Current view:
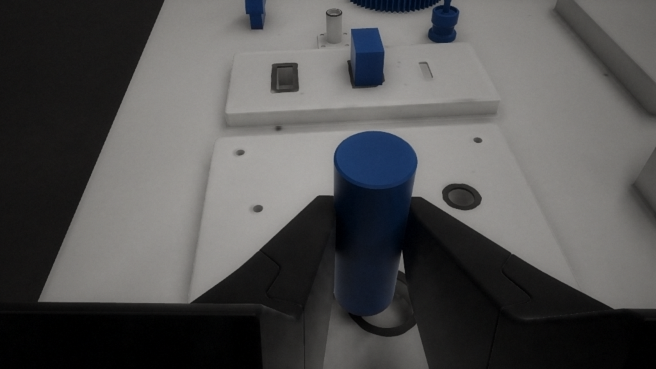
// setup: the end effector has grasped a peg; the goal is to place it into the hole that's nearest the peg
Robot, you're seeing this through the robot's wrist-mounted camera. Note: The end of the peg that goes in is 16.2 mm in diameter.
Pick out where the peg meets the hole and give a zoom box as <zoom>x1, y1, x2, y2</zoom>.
<zoom>230, 50, 510, 330</zoom>
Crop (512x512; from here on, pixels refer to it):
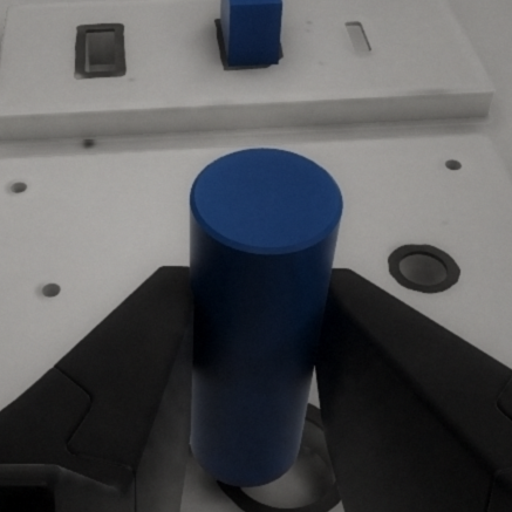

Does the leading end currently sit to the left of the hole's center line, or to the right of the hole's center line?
Left

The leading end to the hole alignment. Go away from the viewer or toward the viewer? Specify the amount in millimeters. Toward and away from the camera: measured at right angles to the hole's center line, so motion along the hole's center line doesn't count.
1.8 mm away

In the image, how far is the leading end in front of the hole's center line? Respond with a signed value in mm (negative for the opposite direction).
+1.8

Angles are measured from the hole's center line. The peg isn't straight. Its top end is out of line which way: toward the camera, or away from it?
toward

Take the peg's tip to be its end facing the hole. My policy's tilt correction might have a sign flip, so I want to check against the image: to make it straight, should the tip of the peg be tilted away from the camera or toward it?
The tip should be tilted toward the camera.

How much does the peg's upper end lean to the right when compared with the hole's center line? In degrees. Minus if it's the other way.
+0.8

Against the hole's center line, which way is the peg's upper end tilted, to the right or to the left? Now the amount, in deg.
0.8 degrees right
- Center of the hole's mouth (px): (282, 457)
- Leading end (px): (244, 438)
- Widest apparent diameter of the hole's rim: 113 px
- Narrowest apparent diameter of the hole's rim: 96 px
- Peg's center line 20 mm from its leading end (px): (251, 358)
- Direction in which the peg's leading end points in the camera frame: [0.01, 0.68, 0.73]
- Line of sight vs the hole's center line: 32.2 degrees
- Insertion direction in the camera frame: [0.02, 0.71, 0.70]
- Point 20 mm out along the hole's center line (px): (292, 378)
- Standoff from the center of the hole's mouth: 6.7 mm
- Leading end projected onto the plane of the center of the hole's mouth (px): (243, 462)
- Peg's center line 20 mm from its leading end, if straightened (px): (249, 353)
